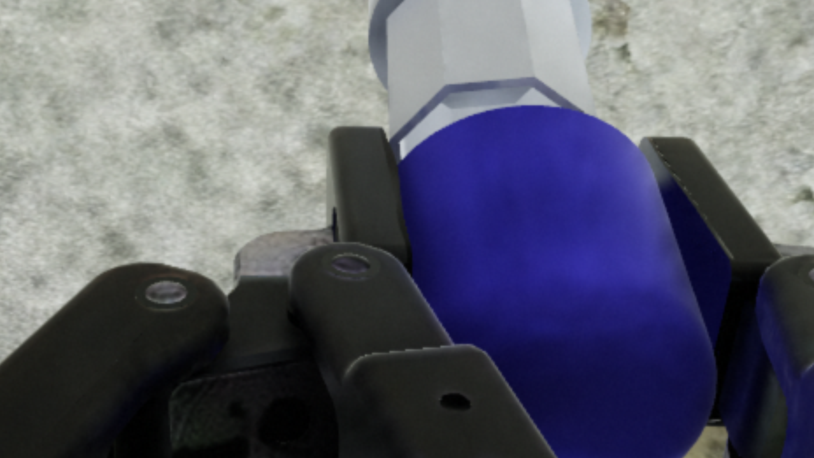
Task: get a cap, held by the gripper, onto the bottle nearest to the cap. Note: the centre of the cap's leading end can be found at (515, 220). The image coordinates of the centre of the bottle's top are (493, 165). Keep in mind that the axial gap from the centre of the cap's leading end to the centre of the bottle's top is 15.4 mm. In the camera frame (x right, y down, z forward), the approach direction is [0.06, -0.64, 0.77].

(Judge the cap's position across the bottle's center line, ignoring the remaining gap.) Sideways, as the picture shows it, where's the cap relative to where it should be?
Too far right
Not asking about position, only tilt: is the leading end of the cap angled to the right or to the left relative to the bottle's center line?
left
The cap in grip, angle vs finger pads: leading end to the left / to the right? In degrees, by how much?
1° right
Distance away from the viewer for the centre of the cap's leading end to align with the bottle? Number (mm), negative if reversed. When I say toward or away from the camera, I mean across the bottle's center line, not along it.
3
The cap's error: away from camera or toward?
Toward the camera.
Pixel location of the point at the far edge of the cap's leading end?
(528, 318)
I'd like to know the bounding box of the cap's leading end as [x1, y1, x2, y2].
[375, 105, 658, 320]
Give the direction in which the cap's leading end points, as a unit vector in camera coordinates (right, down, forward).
[0.02, -0.64, 0.77]
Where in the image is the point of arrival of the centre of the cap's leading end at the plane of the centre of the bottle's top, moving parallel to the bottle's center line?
(504, 148)
